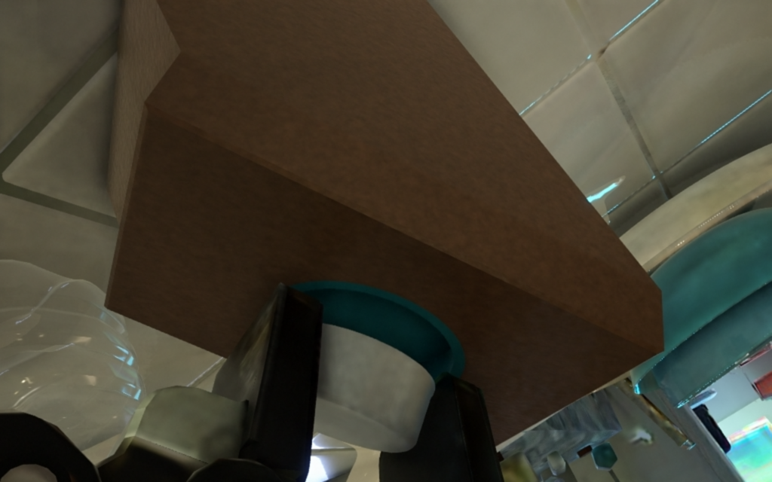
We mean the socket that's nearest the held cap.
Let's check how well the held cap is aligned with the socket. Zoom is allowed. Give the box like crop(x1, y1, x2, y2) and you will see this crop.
crop(180, 122, 540, 482)
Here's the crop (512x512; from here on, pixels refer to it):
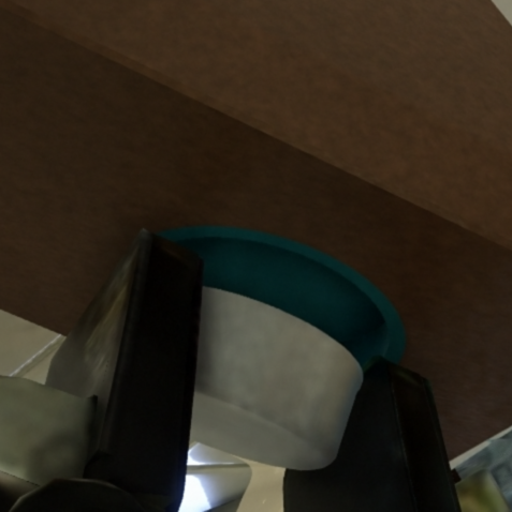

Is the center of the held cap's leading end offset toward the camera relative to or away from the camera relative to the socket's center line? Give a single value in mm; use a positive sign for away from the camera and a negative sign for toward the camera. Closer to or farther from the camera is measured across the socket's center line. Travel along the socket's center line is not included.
-3.0

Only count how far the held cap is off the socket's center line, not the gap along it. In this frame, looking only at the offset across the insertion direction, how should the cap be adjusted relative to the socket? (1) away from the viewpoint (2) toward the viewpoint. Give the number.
1

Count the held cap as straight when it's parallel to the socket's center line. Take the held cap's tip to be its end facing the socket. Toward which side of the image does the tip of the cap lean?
Right

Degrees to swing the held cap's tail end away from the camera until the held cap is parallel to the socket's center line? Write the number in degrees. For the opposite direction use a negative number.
-11

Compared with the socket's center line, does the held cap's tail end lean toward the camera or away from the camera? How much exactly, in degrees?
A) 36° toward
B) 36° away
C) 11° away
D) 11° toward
C
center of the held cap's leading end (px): (250, 339)
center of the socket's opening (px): (258, 317)
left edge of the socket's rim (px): (131, 280)
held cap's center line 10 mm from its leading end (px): (219, 419)
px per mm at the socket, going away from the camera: 4.2
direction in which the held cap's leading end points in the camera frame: [0.32, -0.82, 0.47]
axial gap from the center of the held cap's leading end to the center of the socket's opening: 4.9 mm
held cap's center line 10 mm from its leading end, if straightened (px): (227, 416)
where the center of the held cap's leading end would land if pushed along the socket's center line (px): (260, 304)
